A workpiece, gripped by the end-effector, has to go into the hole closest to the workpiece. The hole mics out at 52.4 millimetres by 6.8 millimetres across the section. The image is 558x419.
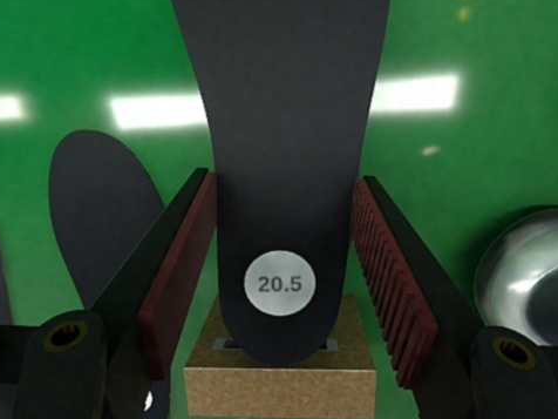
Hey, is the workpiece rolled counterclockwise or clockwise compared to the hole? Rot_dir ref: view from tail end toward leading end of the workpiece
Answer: counterclockwise

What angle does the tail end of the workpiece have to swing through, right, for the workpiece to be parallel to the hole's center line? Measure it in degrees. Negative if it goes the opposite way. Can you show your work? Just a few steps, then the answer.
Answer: Leading end at [282, 360]
50 mm back along its center line: [277, 260]
If it were straight, that would be at [278, 259]
The difference has a component of 1.5 px left
At about 2.4 px/mm, that's 1.5 / 2.4 = 0.6 mm
Its tail end leans asin(0.6 / 50) = 1° that way, so its leading end points right
Answer: 1

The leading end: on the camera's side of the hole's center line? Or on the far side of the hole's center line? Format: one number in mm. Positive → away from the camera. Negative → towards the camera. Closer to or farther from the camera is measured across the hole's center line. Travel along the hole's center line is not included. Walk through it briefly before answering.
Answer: Leading end at [282, 360], hole at [275, 344]
Gap along the axis ≈ 3.6 mm
Pushed straight in, it lands at [282, 367]
Its miss has a component of 23.1 px towards the camera
Scale that way ≈ 1.47 px/mm
Offset = 23.1 / 1.47 = 15.7 mm
Answer: -15.7
